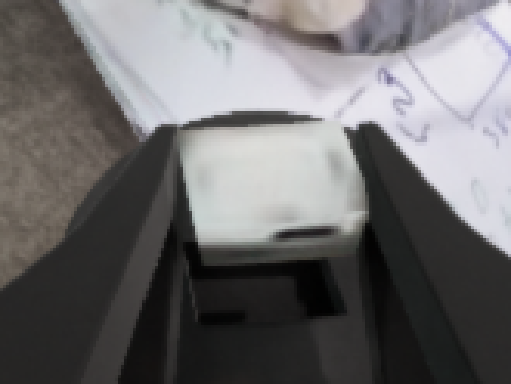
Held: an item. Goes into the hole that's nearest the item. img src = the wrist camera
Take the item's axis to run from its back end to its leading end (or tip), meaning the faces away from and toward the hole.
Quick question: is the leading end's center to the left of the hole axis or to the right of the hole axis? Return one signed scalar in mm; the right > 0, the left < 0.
1.7

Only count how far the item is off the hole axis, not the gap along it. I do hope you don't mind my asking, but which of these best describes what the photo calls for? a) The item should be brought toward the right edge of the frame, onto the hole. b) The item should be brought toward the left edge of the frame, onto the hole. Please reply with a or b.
b

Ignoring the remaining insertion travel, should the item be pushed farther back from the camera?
No.

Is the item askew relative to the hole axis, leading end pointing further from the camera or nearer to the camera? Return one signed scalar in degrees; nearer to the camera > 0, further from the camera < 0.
-1
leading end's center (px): (271, 218)
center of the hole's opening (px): (262, 278)
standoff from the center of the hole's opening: 21.3 mm
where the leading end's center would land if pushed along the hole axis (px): (271, 265)
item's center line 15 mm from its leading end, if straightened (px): (271, 175)
